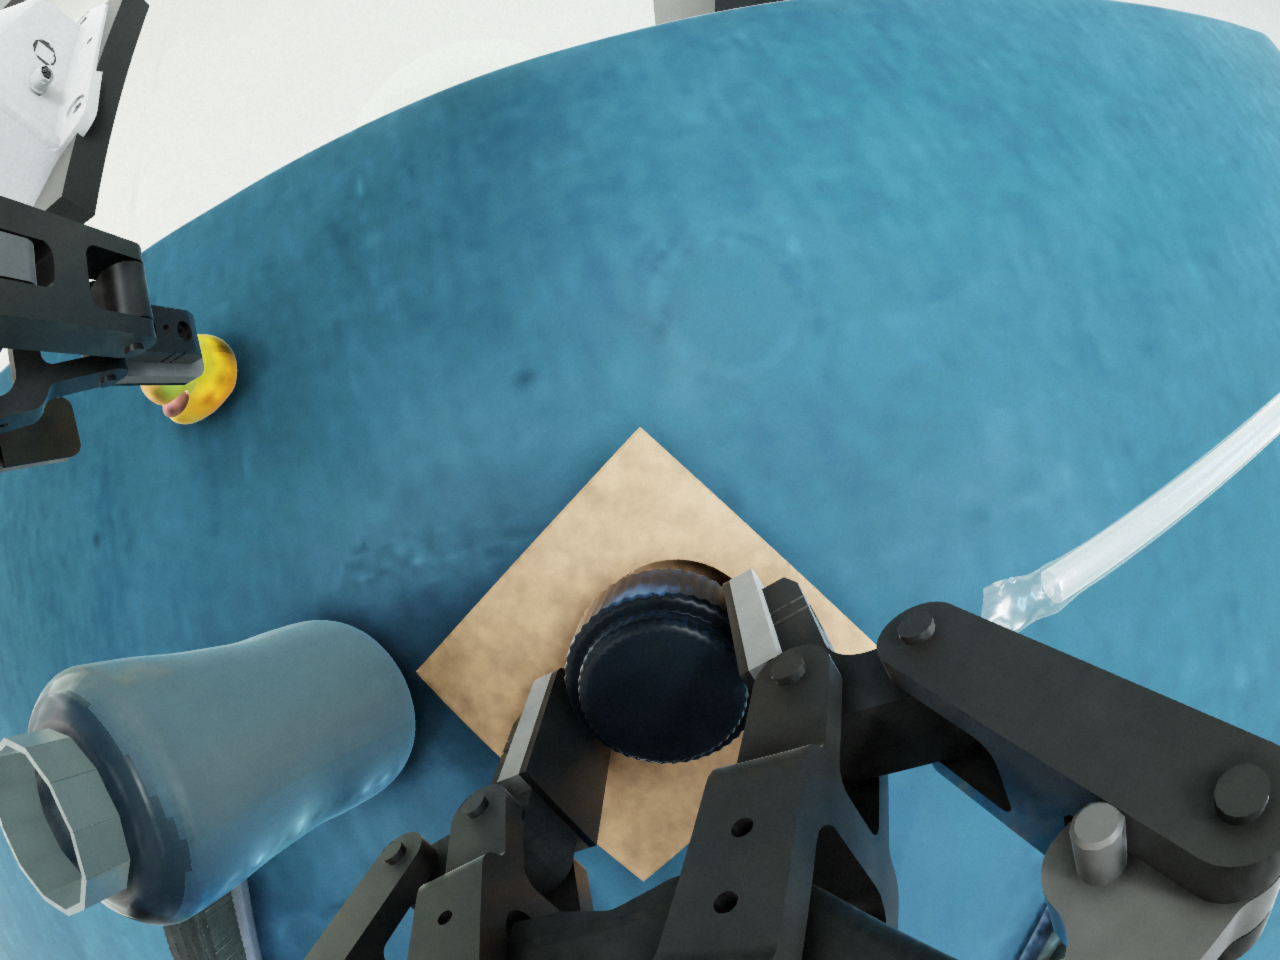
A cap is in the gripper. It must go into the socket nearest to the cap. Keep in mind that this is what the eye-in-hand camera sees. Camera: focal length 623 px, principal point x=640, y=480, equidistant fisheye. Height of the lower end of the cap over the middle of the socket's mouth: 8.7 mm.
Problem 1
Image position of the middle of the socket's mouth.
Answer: x=675, y=647

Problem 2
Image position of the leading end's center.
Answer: x=666, y=652

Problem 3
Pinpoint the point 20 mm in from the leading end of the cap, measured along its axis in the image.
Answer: x=661, y=699

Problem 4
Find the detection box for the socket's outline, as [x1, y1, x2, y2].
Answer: [587, 559, 764, 731]

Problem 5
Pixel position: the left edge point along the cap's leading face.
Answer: x=576, y=650

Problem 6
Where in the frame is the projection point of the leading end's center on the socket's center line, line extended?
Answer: x=674, y=654

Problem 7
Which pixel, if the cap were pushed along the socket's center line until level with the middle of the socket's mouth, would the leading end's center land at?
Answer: x=668, y=646

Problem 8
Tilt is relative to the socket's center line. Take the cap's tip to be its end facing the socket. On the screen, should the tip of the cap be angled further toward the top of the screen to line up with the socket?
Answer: No

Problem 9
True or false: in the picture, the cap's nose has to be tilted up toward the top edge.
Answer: False

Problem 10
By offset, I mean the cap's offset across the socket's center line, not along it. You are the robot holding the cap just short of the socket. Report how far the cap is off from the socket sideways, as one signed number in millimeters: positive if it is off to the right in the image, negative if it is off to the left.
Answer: -1.8 mm

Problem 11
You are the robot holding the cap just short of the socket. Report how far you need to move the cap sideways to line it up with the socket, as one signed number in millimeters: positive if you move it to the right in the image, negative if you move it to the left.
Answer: +1.8 mm

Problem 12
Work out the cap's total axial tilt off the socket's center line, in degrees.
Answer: 17.8°
